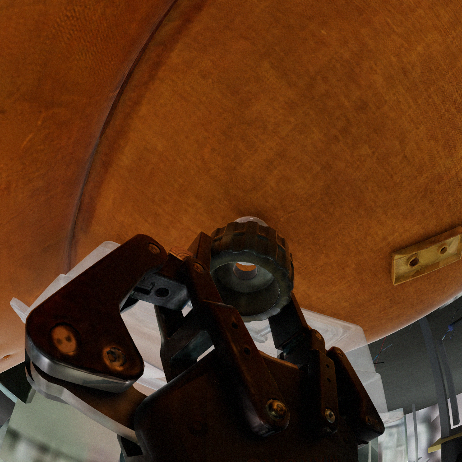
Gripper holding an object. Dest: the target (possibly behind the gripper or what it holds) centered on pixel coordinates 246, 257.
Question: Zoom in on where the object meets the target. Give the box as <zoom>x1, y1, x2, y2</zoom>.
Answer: <zoom>170, 190, 300, 320</zoom>
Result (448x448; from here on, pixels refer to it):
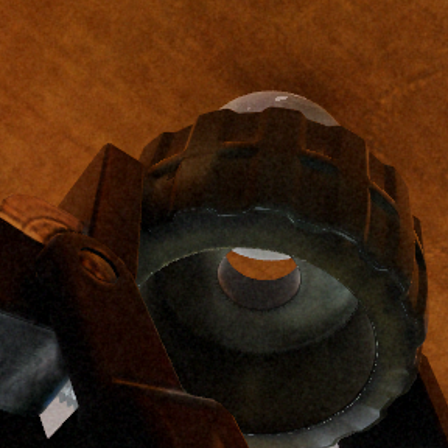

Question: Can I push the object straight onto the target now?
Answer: Not yet. Tilt the object's rear end 10 deg away from the camera, pivoting on its leading end. Shift the object 2.8 mm away from the camera. Then slide it straight on.
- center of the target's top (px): x=262, y=234
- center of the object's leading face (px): x=263, y=246
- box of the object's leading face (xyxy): [110, 103, 420, 360]
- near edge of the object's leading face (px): x=284, y=104
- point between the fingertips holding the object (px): x=240, y=284
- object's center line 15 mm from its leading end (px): x=256, y=295
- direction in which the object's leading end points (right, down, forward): [0.14, -0.47, 0.87]
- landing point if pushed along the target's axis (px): x=266, y=225
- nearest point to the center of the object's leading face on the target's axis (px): x=258, y=255
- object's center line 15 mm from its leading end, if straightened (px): x=254, y=305
